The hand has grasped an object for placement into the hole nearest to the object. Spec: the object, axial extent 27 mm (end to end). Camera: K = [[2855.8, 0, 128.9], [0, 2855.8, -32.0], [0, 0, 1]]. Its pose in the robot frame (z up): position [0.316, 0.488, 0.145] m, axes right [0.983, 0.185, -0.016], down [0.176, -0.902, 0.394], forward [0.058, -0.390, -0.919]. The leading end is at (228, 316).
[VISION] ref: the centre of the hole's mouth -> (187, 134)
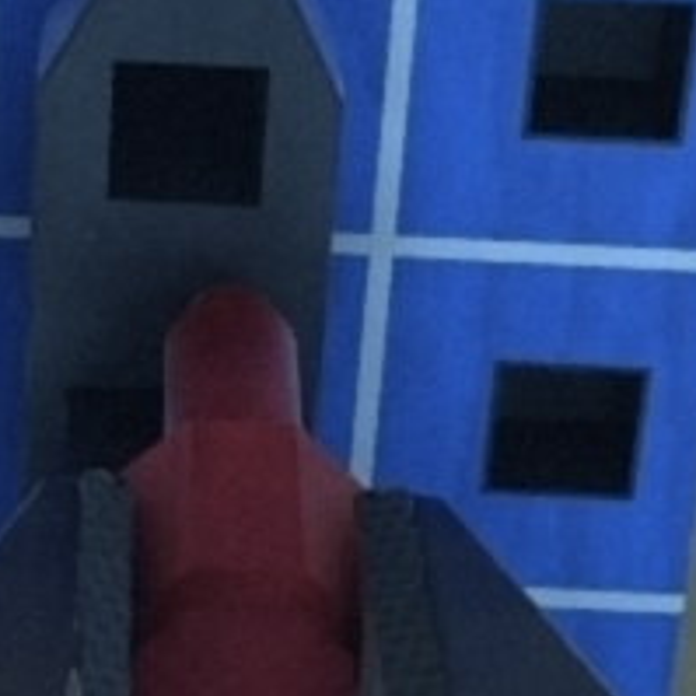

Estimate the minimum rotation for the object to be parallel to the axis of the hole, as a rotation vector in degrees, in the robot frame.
[-4, -1, 0]

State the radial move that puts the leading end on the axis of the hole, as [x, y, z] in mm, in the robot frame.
[-3.8, 8.7, 0.0]

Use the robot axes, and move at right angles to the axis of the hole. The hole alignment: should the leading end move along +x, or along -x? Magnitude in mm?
3.8 mm -x

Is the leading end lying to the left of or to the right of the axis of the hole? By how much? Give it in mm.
1.9 mm right

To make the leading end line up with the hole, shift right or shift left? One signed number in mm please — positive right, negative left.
-1.9

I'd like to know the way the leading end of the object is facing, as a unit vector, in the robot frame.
[-0.02, 0.07, -1.00]

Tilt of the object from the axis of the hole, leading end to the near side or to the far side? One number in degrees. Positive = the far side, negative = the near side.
-4.3

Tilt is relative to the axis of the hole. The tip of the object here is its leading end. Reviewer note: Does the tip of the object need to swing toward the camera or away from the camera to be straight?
The tip needs to swing 4.3° away from the camera.

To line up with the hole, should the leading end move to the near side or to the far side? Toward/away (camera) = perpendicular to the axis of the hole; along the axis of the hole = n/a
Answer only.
near side

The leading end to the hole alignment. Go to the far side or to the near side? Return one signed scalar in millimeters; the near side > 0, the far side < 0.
9.3

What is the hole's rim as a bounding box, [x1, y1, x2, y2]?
[105, 59, 271, 208]

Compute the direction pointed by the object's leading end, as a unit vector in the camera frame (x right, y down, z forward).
[0.01, -0.46, 0.89]

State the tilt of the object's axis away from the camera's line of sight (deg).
34.5

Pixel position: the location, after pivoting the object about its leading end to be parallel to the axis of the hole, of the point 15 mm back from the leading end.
(234, 486)

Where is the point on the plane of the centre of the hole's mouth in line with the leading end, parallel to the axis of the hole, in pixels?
(228, 300)
